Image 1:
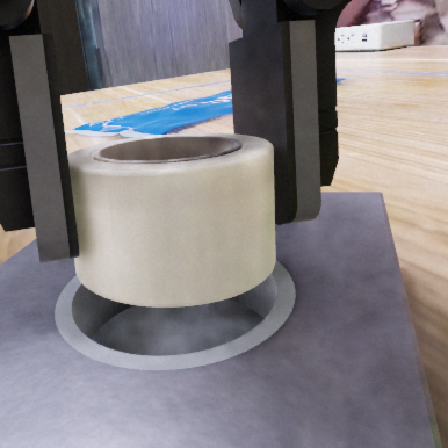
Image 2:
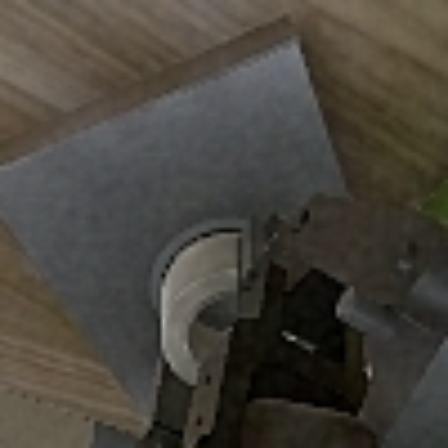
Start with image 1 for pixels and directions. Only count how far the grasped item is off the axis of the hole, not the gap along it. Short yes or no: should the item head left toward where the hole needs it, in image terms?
Yes
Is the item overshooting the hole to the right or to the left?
right
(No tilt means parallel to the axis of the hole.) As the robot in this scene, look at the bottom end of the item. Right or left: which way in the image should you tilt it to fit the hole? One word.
right
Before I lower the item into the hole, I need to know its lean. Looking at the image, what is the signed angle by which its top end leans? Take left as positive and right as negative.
-3°
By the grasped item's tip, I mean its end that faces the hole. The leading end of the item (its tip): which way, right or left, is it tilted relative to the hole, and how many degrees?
Left, 3°
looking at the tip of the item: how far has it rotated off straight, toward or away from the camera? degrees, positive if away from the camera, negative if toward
-3°
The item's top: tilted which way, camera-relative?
Away from the camera.
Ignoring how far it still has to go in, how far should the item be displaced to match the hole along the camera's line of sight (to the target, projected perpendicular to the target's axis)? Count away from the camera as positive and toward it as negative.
-1.5 mm
